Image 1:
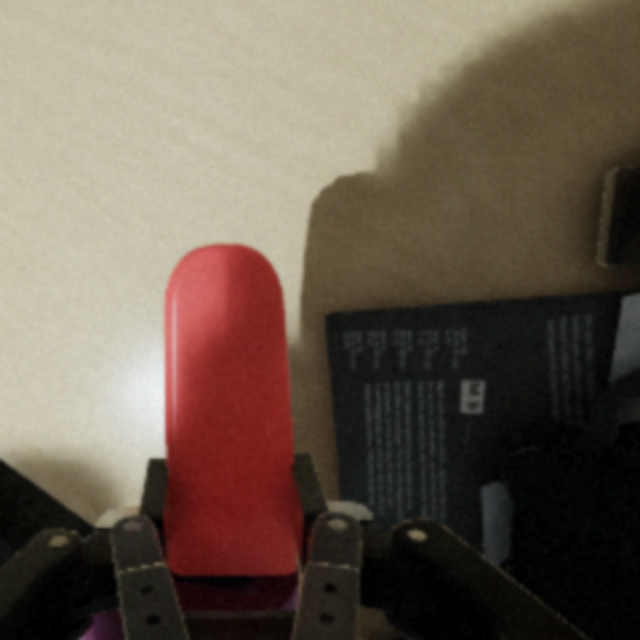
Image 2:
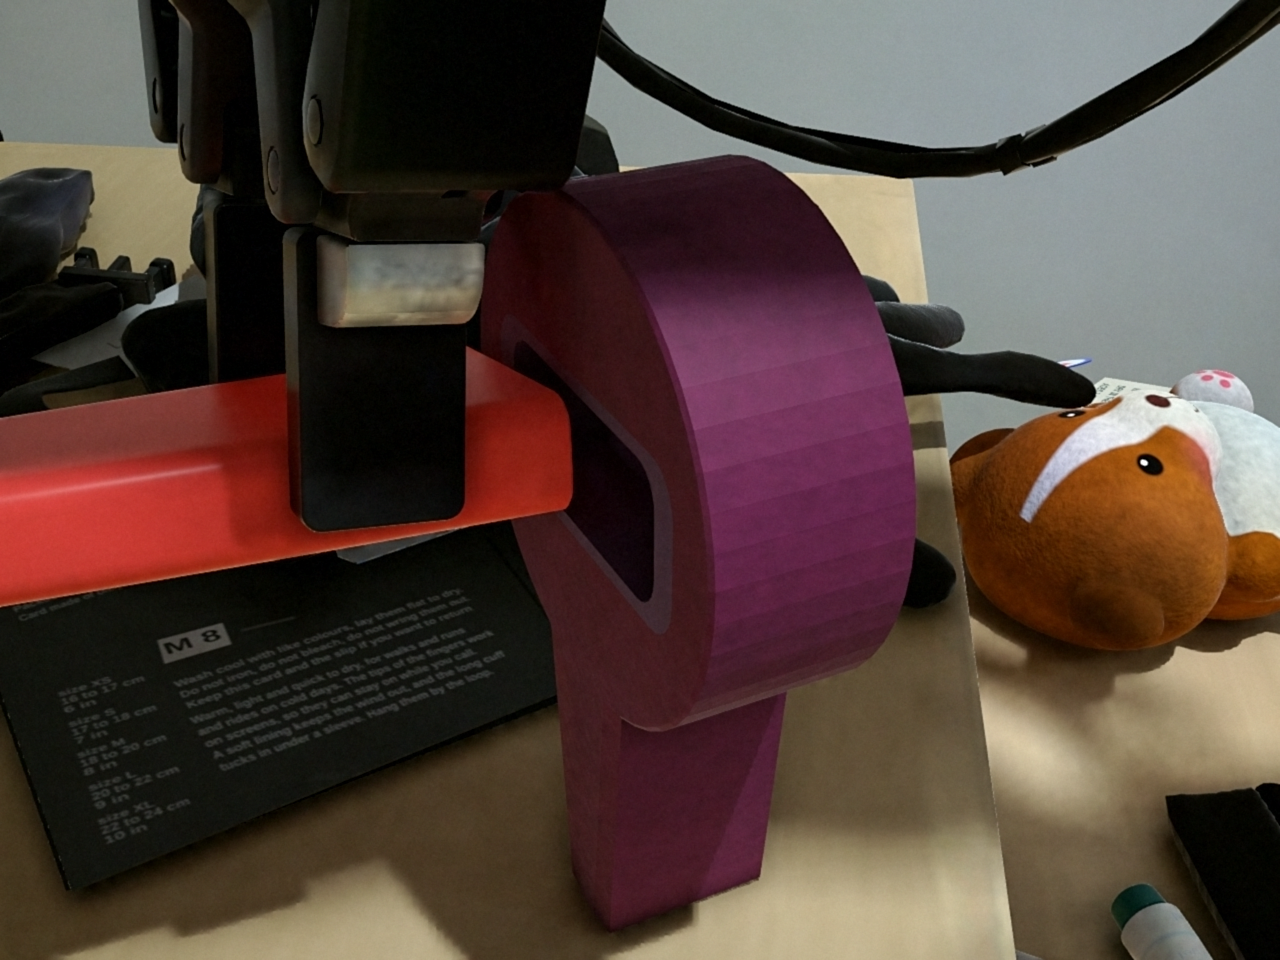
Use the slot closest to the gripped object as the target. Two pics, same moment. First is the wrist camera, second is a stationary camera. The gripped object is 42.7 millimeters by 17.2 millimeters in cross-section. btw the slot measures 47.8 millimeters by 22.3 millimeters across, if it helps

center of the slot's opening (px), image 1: [186, 564]
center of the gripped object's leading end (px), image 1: [232, 561]
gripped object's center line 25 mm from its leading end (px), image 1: [230, 496]
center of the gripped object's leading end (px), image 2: [514, 422]
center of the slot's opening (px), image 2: [578, 464]
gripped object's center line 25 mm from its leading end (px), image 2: [352, 447]
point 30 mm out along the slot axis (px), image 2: [375, 513]
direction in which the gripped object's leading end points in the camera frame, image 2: [0.89, -0.16, 0.43]
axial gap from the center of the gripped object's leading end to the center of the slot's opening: 3 mm
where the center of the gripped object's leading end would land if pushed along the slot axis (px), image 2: [533, 418]
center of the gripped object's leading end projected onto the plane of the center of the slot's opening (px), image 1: [232, 569]

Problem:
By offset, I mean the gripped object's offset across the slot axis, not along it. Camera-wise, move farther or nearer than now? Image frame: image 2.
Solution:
Nearer

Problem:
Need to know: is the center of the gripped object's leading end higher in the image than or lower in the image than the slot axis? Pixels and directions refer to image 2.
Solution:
higher

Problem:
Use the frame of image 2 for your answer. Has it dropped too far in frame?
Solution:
No

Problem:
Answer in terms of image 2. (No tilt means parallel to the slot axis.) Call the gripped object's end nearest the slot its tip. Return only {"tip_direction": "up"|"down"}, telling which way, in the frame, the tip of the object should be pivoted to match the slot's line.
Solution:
{"tip_direction": "up"}

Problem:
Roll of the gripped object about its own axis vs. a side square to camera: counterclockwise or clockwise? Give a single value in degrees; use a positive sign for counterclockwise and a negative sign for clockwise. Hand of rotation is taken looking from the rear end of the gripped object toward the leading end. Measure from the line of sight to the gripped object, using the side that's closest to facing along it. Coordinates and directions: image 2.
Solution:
-16

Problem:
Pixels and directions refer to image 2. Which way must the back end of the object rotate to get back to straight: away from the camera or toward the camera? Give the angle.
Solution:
Away from the camera, 3°

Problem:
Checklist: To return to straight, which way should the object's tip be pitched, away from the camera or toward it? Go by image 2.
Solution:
The tip should be pitched 3° toward the camera.

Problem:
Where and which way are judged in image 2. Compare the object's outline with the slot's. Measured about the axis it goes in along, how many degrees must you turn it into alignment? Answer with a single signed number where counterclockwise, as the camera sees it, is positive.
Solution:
-13 degrees

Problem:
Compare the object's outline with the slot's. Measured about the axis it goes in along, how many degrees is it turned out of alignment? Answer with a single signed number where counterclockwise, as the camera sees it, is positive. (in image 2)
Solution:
+13 degrees

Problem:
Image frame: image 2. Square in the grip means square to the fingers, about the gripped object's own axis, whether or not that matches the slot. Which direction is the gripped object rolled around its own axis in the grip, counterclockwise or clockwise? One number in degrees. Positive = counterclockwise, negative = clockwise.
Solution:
-1
